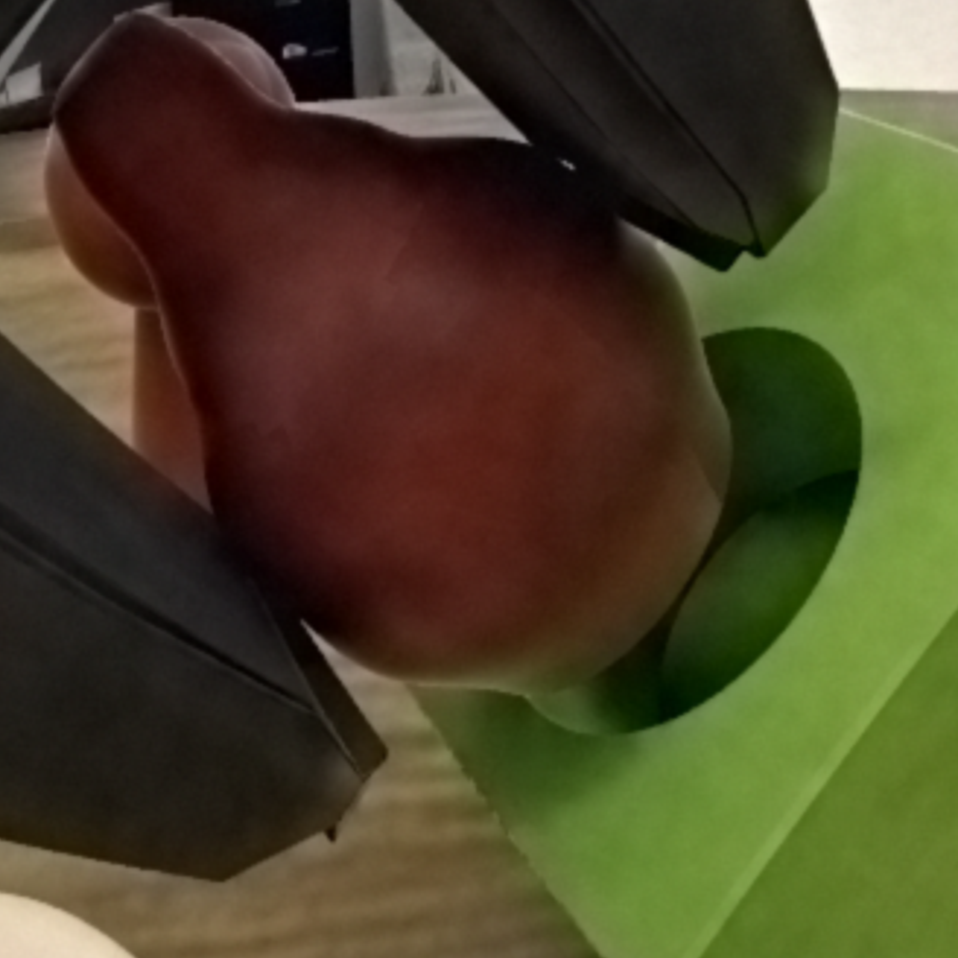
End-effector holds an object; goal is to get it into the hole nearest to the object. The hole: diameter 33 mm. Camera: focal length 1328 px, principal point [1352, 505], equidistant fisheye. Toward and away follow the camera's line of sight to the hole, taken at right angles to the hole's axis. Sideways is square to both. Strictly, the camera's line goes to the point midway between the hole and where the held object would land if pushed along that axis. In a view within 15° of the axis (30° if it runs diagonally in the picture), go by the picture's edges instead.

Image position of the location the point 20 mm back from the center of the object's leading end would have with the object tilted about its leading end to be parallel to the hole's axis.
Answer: [385, 347]
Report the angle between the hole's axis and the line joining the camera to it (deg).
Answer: 52
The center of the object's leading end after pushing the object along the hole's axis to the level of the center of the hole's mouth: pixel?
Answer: [633, 562]
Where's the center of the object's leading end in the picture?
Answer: [585, 523]
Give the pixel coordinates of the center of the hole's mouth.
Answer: [666, 516]
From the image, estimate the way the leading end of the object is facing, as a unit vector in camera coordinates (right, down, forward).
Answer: [0.24, 0.51, 0.83]
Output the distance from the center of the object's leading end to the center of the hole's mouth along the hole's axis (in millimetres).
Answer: 5.4
